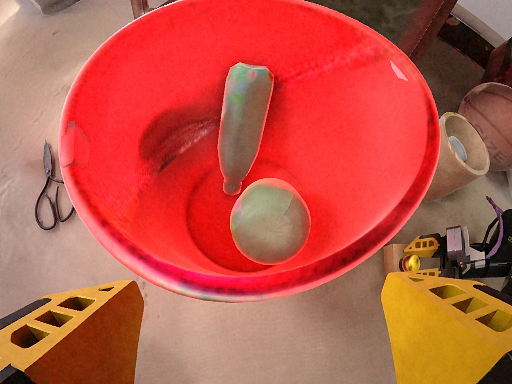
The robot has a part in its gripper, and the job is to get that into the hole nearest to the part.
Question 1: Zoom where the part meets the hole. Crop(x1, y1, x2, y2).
crop(360, 200, 460, 300)
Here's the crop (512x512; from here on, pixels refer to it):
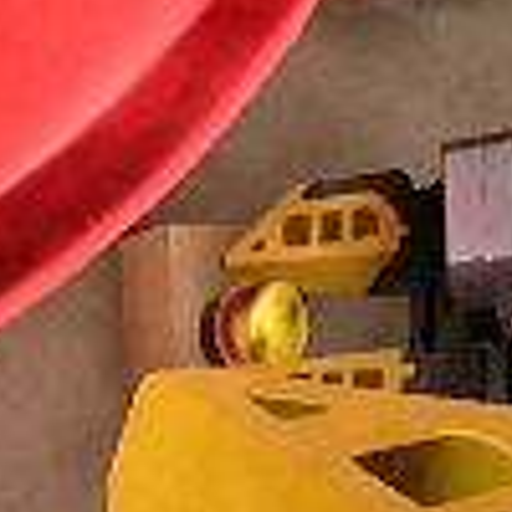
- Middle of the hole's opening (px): (234, 334)
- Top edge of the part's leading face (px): (240, 284)
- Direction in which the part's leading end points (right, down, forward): [-0.24, 0.32, 0.91]
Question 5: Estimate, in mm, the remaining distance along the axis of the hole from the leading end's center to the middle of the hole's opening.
Unclear at this size: roughly 0 to 40 mm. A closer look would settle it.
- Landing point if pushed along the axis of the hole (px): (228, 333)
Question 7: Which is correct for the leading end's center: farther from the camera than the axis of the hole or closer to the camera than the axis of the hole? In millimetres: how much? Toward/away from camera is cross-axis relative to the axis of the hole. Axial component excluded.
Hard to tell from this view: somewhere between 5.0 mm closer and 6.0 mm farther. A closer look or another angle would help.
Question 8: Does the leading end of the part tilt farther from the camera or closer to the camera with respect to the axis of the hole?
Closer
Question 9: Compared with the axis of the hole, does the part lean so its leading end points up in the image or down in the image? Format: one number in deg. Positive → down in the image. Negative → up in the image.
-3.9
